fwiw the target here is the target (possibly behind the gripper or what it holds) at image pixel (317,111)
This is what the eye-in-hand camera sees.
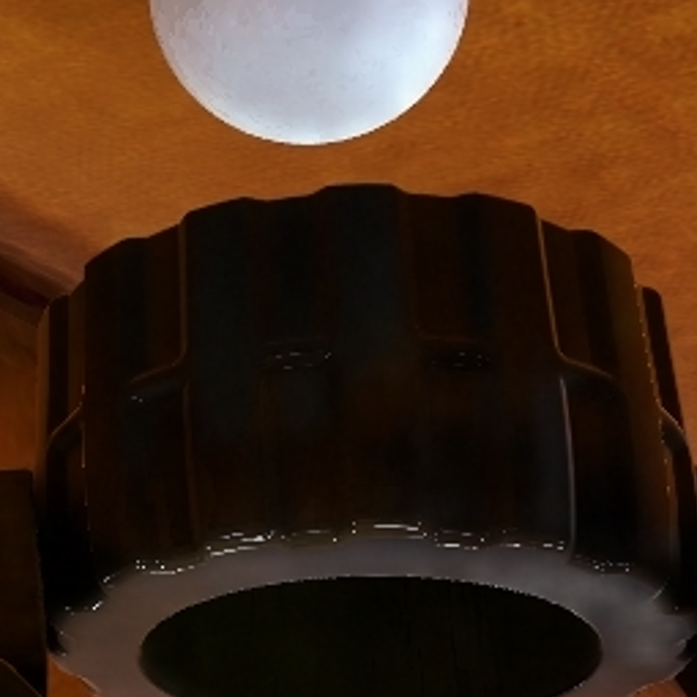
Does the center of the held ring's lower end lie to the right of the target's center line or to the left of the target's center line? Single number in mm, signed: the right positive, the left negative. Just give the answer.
0.4
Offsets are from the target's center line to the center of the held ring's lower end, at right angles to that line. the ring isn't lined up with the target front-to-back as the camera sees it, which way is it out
forward, toward the camera
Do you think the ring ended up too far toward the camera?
Yes
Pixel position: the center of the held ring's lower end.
(341, 348)
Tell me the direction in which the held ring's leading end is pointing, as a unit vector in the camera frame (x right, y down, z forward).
[0.05, -0.81, 0.59]
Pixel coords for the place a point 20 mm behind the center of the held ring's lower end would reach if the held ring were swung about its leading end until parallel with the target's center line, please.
(358, 538)
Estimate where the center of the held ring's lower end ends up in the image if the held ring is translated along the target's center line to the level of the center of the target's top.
(319, 97)
